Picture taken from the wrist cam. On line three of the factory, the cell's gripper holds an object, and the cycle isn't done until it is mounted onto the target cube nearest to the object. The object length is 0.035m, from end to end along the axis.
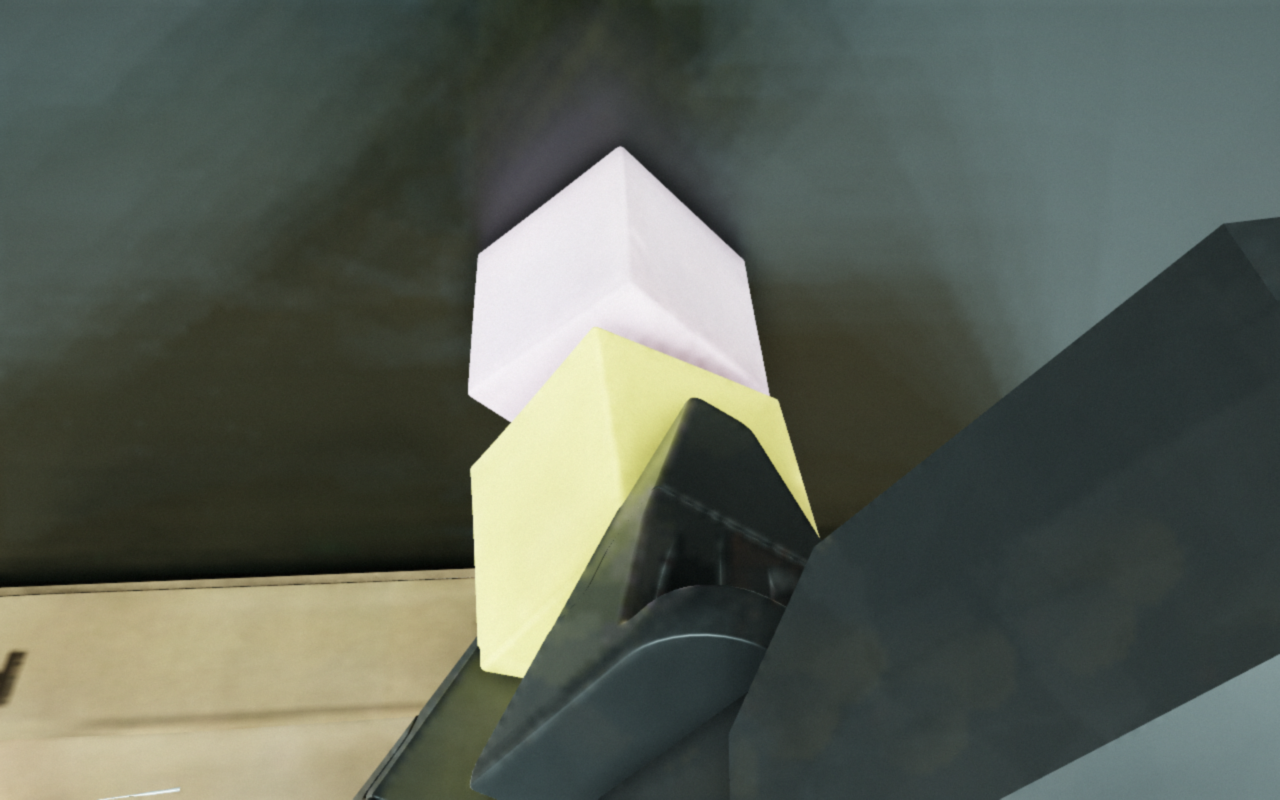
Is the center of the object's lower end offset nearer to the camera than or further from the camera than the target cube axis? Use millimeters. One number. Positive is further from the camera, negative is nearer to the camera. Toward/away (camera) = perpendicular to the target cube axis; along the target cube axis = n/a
-2.0
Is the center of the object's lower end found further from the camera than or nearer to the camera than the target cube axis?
nearer
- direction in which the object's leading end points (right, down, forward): [-0.14, -0.74, 0.66]
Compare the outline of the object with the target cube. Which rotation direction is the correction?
Clockwise
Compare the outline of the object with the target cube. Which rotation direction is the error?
Counterclockwise
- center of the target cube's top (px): [620, 398]
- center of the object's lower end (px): [622, 431]
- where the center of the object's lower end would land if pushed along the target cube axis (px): [620, 389]
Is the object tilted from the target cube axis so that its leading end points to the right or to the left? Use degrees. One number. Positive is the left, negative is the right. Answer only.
+5.0
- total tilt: 5.0°
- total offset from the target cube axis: 2.0 mm
